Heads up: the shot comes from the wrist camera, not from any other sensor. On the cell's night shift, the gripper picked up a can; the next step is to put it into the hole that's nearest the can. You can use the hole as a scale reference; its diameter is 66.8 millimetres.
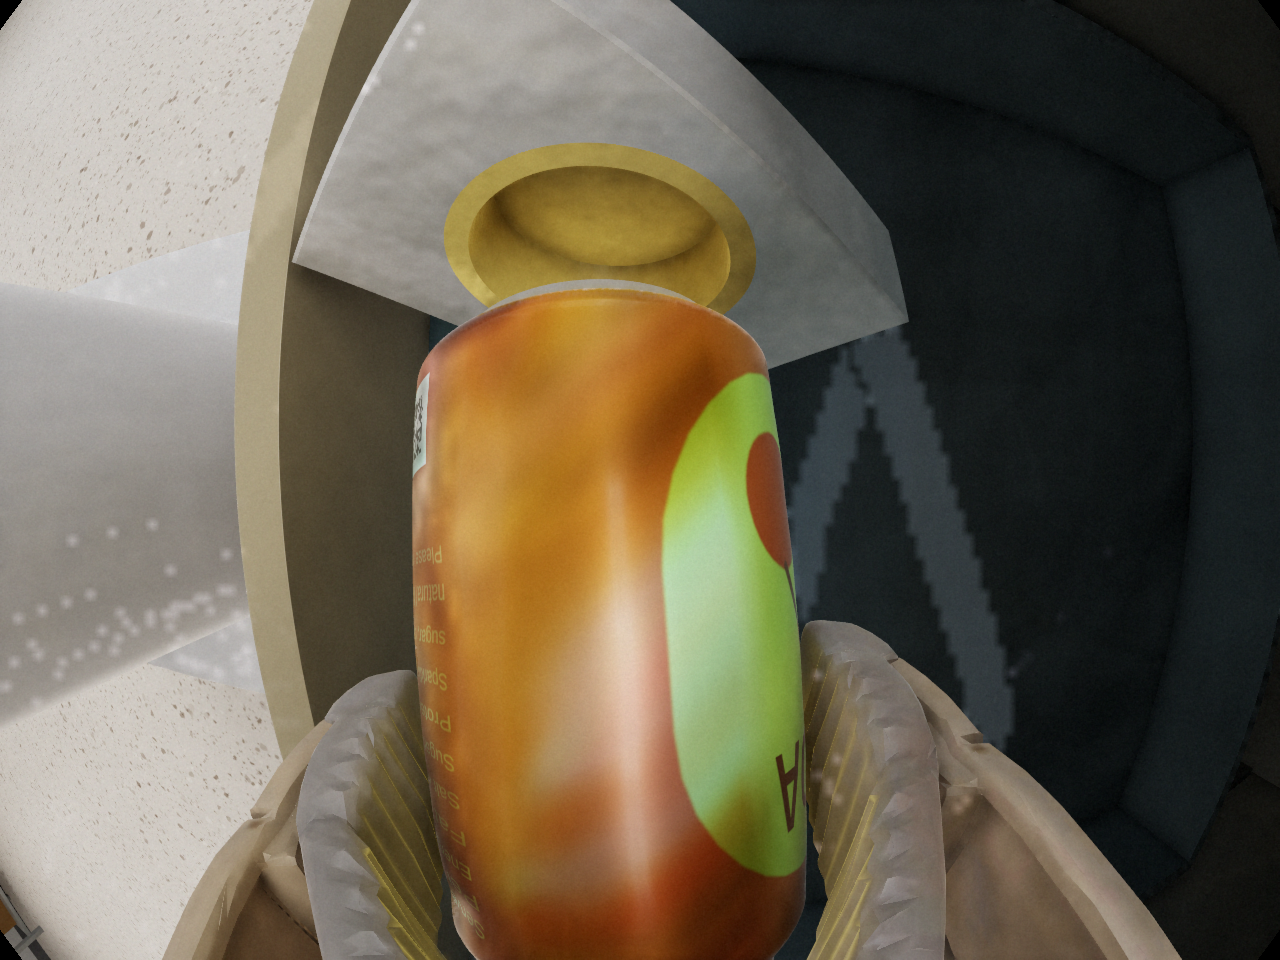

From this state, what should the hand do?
Tilt the can's back end 8 deg left and 3 deg toward the camera, pivoting on its leading end. Shift the can 0.8 mm left and 17.4 mm away from the camera. Then guide it straight in.

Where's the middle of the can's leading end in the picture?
(591, 346)

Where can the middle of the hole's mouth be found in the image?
(597, 264)

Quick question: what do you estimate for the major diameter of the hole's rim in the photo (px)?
263 px

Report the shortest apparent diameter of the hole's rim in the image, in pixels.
164 px

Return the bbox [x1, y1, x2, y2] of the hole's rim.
[468, 165, 729, 332]

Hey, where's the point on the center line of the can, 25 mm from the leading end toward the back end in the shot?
(596, 470)

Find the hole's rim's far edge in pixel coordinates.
(589, 331)

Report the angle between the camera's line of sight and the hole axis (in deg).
51 deg

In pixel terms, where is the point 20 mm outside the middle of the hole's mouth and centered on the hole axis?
(589, 329)

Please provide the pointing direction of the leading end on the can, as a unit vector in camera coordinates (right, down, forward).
[-0.07, -0.97, 0.21]

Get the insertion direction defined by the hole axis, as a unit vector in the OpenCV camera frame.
[0.06, -0.96, 0.28]

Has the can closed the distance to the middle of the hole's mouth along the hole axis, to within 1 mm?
No

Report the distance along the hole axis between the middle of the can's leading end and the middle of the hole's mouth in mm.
34.7 mm

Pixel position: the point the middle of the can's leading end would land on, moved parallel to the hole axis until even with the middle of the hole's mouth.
(607, 218)
